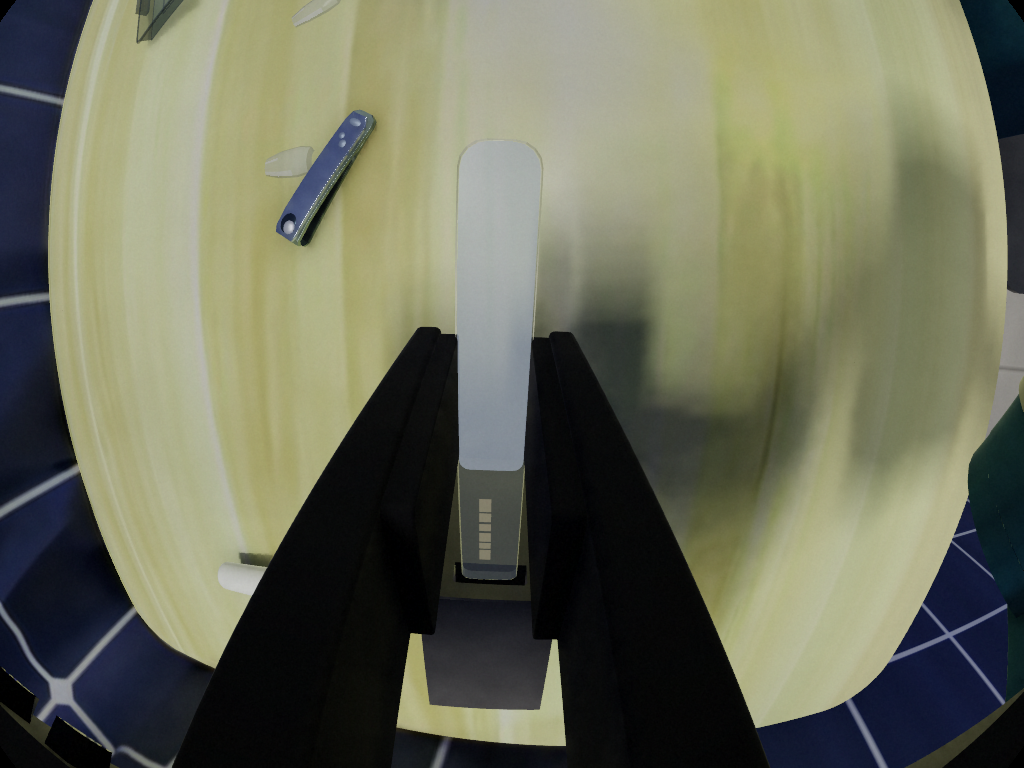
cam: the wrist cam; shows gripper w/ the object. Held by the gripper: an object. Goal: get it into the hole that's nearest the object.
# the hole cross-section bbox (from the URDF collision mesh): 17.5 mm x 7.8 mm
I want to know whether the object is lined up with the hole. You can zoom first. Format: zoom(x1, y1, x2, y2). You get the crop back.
zoom(370, 370, 610, 610)
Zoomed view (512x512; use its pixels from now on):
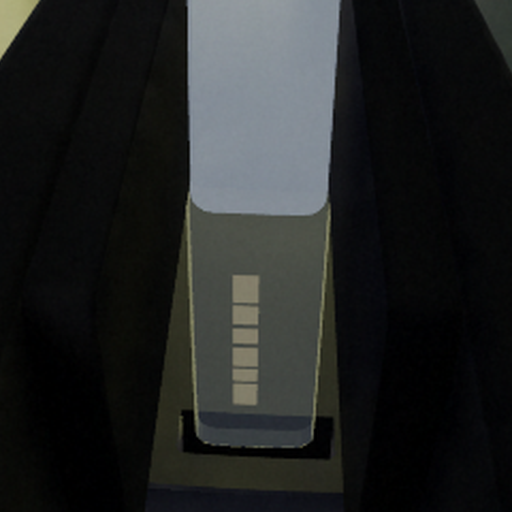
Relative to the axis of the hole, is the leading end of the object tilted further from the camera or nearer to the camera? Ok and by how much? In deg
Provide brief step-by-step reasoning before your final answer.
If it were straight, the object would be seen about 51° from end-on
It's seen about 40° from end-on
Its back end leans 51 - 40 = 11° nearer to the camera, so its leading end points further from the camera
So: 11 degrees further
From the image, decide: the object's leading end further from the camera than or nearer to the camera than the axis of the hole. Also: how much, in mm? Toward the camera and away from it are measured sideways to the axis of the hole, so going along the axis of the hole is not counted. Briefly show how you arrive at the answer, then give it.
Leading end at (254, 439), hole at (256, 435)
Gap along the axis ≈ 0.7 mm
Pushed straight in, it lands at (254, 443)
Its miss has a component of 8.7 px nearer to the camera
Scale that way ≈ 5.57 px/mm
Offset = 8.7 / 5.57 = 1.6 mm
So: 1.6 mm nearer
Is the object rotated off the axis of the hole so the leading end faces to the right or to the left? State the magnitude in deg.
1 degree right
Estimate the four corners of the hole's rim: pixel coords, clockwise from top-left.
(181, 409), (333, 417), (336, 460), (174, 452)
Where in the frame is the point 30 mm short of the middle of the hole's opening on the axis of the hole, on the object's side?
(266, 194)
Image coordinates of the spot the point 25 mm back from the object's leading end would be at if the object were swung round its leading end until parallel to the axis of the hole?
(262, 240)
